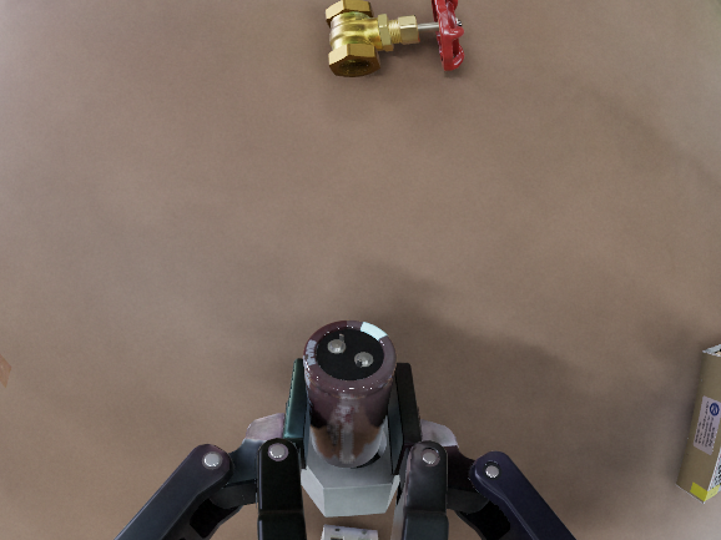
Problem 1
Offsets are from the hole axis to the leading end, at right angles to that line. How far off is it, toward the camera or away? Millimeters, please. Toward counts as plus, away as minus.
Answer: +5.7 mm
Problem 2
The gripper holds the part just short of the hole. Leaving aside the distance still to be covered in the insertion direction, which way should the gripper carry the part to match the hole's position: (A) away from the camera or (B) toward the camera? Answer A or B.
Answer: A
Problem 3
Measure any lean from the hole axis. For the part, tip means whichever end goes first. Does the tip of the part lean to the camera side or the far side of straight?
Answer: It leans to the far side, by 8°.
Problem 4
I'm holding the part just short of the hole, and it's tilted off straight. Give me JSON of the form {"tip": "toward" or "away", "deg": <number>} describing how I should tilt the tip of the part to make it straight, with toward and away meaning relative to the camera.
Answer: {"tip": "toward", "deg": 8}
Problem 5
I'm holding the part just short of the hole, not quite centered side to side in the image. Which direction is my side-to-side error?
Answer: Leftward.
